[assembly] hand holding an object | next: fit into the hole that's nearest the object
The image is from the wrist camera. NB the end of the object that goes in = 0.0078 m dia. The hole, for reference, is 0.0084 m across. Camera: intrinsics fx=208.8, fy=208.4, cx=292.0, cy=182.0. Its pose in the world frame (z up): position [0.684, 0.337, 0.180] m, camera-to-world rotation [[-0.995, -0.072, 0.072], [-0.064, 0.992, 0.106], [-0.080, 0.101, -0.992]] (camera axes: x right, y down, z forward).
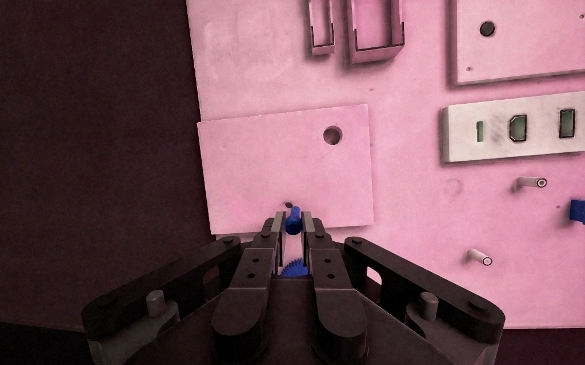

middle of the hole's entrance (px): [288, 206]
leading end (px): [295, 210]
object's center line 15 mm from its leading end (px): [294, 219]
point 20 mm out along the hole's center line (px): [285, 212]
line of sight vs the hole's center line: 14°
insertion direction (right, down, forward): [0.08, -0.10, 0.99]
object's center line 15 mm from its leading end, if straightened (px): [294, 214]
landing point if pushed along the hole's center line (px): [296, 206]
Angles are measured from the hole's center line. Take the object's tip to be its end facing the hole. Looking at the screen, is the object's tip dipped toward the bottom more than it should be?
No
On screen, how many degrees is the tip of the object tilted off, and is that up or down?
15°, up
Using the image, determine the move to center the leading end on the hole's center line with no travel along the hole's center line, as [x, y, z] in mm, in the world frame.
[7.7, 1.3, 0.0]
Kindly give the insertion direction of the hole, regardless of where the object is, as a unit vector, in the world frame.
[0.00, 0.00, -1.00]
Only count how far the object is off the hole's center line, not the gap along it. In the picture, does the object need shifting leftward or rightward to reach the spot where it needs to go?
It needs shifting leftward.
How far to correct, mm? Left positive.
7.8 mm
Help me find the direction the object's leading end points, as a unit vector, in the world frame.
[0.01, -0.25, -0.97]
